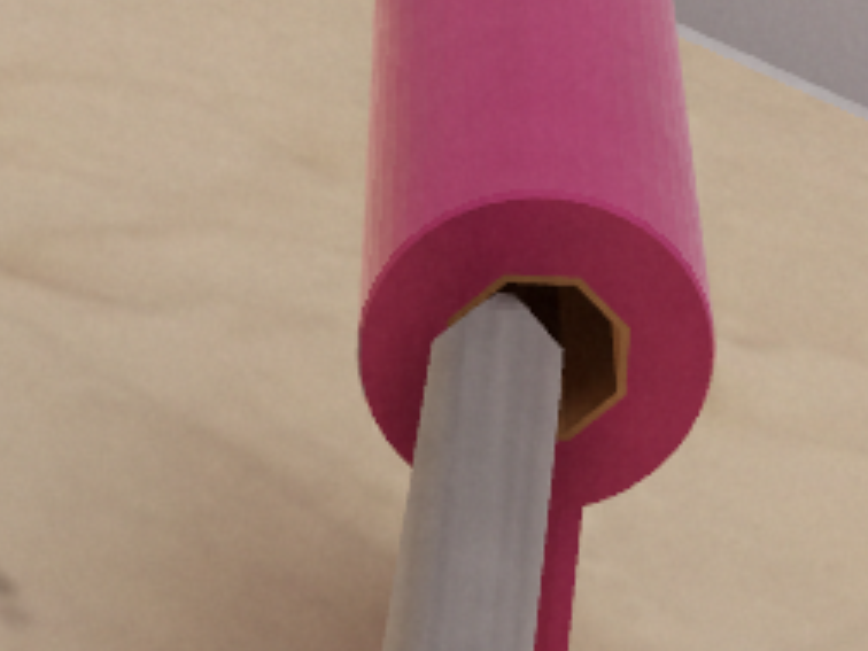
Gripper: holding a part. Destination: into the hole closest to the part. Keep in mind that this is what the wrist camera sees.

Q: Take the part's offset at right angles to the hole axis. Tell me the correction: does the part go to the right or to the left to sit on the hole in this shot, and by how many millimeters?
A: To the right, 1.5 millimeters
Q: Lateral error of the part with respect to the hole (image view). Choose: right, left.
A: Left
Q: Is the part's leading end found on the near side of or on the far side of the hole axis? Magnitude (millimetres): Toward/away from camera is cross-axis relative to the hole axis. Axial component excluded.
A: 4.4 mm to the near side
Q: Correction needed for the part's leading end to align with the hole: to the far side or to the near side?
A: Far side
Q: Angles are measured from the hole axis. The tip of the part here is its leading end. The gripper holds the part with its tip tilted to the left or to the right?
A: The tip is tilted to the right.
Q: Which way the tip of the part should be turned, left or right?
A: It should be turned to the left.
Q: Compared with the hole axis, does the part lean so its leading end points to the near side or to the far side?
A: Near side
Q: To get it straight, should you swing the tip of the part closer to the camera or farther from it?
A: farther
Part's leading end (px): (504, 307)
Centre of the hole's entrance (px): (536, 358)
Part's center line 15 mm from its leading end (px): (483, 468)
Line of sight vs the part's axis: 28.6°
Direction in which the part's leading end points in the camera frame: [0.03, -0.46, 0.89]
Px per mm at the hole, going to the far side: 18.4
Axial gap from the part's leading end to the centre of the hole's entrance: 3.2 mm
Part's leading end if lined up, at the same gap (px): (537, 388)
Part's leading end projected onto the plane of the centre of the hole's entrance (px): (504, 277)
